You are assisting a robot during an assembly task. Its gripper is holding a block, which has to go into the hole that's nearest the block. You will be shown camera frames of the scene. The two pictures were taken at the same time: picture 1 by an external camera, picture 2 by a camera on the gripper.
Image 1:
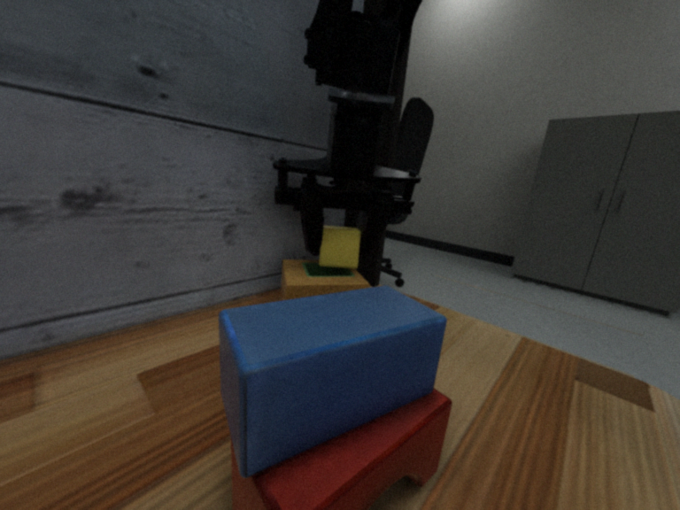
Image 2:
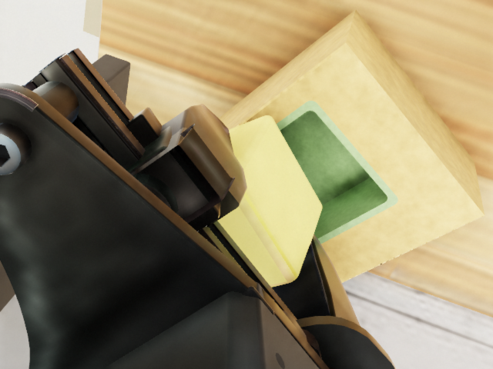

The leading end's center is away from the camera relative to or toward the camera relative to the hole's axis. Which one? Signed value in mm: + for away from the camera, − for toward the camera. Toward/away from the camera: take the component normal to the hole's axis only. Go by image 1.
11
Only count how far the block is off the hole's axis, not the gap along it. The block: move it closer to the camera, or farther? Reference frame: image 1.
Closer
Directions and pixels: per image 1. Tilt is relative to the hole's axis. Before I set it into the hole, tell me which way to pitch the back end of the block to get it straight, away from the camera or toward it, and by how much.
Toward the camera by 4.6°
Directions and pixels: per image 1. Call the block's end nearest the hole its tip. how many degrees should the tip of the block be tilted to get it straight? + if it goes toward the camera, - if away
-4.6°
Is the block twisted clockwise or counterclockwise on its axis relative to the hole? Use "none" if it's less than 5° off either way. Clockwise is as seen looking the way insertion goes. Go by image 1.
clockwise
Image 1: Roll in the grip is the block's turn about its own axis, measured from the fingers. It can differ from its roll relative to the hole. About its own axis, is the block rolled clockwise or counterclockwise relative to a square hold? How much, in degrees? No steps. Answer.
clockwise, 6.2°
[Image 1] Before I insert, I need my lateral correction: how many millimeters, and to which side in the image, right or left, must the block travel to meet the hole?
8 mm, left
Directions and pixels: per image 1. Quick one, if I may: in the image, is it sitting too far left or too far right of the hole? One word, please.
right
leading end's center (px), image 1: (337, 264)
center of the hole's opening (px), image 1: (327, 269)
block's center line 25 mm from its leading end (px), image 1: (340, 233)
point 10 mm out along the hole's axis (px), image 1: (328, 256)
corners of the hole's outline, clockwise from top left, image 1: (304, 263), (342, 263), (352, 275), (309, 275)
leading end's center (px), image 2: (253, 175)
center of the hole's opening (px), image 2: (304, 184)
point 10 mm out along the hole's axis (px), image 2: (298, 205)
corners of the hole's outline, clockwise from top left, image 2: (224, 170), (311, 108), (390, 199), (299, 248)
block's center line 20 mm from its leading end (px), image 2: (228, 221)
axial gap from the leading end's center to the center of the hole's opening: 2 mm
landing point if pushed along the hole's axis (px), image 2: (254, 172)
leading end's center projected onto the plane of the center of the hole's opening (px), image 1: (337, 265)
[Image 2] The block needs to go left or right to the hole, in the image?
Right
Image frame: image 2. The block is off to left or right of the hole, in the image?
Left
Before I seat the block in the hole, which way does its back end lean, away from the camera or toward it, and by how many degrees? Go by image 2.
Away from the camera, by 3.5 degrees.
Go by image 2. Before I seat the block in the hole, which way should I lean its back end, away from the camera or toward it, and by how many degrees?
Toward the camera, by 3.5 degrees.
